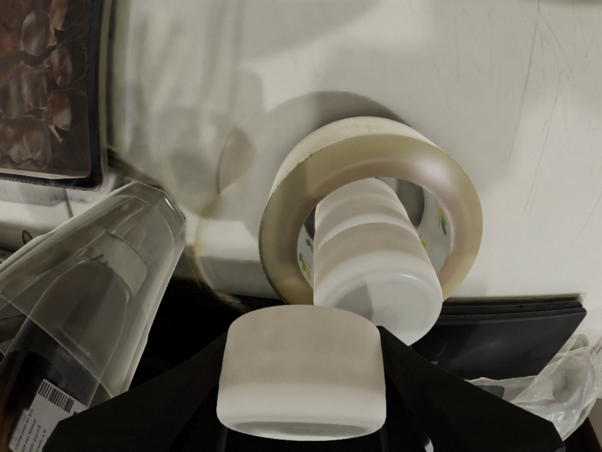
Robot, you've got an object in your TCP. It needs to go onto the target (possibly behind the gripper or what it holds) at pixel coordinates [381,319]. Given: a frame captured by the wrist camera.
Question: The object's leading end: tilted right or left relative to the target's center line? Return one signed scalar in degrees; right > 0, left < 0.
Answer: 1
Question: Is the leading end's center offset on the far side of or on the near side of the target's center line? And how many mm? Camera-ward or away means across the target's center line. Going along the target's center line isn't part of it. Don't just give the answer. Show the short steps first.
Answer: Leading end at x=303, y=344, target at x=381, y=319
Gap along the axis ≈ 12.6 mm
Pushed straight on, it lands at x=305, y=318
Its miss has a component of 8.3 px to the near side
Scale that way ≈ 1.73 px/mm
Offset = 8.3 / 1.73 = 4.8 mm
Final answer: Near side, 4.8 mm
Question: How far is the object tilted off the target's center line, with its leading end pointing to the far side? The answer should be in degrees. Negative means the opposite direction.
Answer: -13
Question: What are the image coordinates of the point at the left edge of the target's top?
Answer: x=317, y=325
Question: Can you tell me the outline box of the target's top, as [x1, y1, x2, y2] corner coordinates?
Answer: [317, 269, 441, 357]
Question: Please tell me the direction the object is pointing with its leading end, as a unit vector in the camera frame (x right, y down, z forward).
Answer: [0.04, -0.68, 0.73]
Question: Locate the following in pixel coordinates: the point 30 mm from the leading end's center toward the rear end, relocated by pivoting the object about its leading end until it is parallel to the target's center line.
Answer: x=299, y=421
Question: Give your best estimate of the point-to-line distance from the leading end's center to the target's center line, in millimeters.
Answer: 29.7 mm
